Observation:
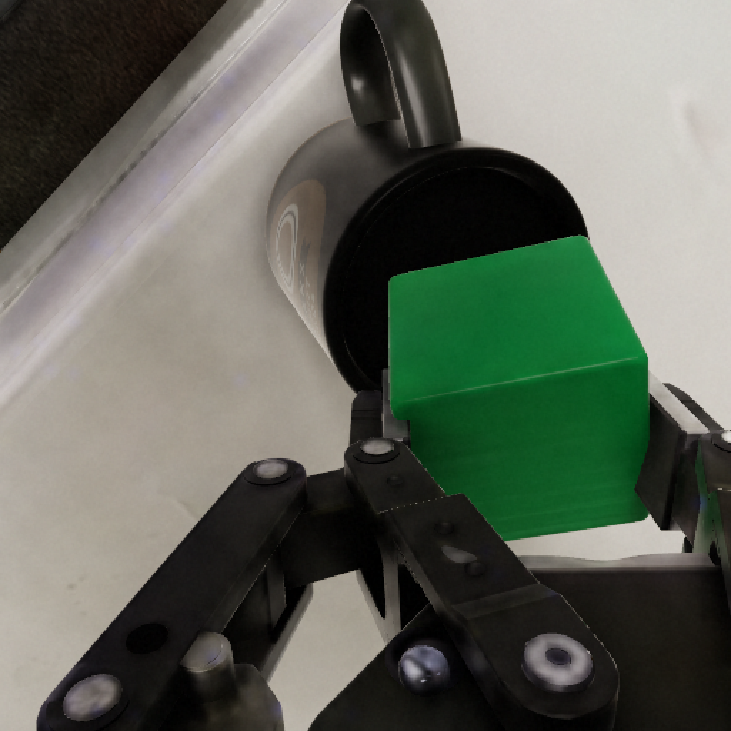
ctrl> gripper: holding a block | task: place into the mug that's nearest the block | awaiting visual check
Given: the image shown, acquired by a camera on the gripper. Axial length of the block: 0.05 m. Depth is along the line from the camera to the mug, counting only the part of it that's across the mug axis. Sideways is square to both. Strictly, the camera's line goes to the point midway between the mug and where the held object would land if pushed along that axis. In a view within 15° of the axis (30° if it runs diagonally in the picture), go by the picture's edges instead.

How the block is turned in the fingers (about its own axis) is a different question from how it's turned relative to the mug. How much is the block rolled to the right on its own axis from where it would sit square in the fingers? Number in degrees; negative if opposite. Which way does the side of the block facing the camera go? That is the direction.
-12
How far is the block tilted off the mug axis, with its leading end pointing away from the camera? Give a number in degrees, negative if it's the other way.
6
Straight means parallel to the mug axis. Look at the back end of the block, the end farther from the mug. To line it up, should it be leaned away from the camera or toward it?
Away
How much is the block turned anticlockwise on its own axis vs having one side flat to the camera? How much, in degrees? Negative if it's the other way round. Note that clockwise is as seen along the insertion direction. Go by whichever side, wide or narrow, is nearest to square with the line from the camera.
-3
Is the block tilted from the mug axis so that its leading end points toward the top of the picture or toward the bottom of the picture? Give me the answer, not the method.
up
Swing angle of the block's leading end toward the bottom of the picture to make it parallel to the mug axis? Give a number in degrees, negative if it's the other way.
21
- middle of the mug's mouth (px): [467, 301]
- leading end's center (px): [498, 332]
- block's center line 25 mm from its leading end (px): [512, 392]
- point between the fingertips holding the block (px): [507, 398]
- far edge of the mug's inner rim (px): [547, 364]
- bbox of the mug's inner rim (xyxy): [341, 167, 582, 416]
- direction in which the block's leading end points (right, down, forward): [0.02, -0.62, 0.79]
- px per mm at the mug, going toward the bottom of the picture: 3.4
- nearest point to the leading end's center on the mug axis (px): [502, 328]
